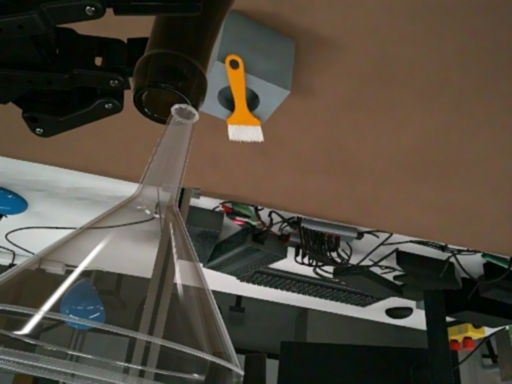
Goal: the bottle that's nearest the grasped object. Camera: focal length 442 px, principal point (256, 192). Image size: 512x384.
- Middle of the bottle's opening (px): (164, 106)
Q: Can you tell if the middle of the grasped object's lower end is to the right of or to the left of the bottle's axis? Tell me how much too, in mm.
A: Right, 9.2 mm
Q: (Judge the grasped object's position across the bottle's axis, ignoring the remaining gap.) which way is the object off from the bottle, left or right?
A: right
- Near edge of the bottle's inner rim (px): (167, 92)
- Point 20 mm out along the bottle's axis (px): (154, 143)
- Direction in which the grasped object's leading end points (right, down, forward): [0.19, -0.86, 0.48]
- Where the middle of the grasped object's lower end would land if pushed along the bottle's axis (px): (186, 109)
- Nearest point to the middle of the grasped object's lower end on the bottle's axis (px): (163, 109)
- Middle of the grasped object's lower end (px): (185, 112)
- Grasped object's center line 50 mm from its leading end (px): (151, 213)
